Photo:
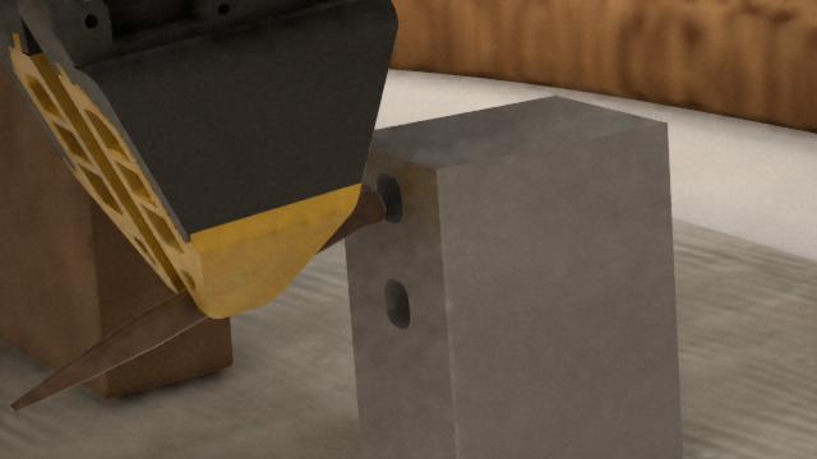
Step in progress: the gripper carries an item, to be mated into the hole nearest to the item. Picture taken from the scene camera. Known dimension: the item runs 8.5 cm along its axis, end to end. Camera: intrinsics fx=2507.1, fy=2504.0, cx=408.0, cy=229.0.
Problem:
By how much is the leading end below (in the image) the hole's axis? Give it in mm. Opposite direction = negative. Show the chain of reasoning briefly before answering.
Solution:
Leading end at (376, 199), hole at (389, 198)
Gap along the axis ≈ 1.9 mm
Pushed straight in, it lands at (384, 197)
Its miss has a component of 1.6 px toward the top of the picture
Scale that way ≈ 4.93 px/mm
Offset = 1.6 / 4.93 = 0.3 mm
Answer: -0.3

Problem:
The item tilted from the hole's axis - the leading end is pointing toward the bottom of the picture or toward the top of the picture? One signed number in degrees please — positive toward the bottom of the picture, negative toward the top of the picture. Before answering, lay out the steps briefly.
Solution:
Leading end at (376, 199)
50 mm back along its center line: (166, 319)
If it were straight, that would be at (151, 245)
The difference has a component of 76.4 px toward the bottom of the picture
At about 5.14 px/mm, that's 76.4 / 5.14 = 14.9 mm
Its back end leans asin(14.9 / 50) = 17° that way, so its leading end points toward the top of the picture
Answer: -17

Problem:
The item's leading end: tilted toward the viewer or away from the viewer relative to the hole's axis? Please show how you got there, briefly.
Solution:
If it were straight, the item would be seen about 63° from end-on
It's seen about 71° from end-on
Its back end leans 71 - 63 = 8° away from the viewer, so its leading end points toward the viewer
Answer: Toward

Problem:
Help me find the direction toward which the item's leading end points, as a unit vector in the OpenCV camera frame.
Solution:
[0.82, -0.48, 0.32]

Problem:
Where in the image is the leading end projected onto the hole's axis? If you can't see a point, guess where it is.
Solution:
(381, 200)
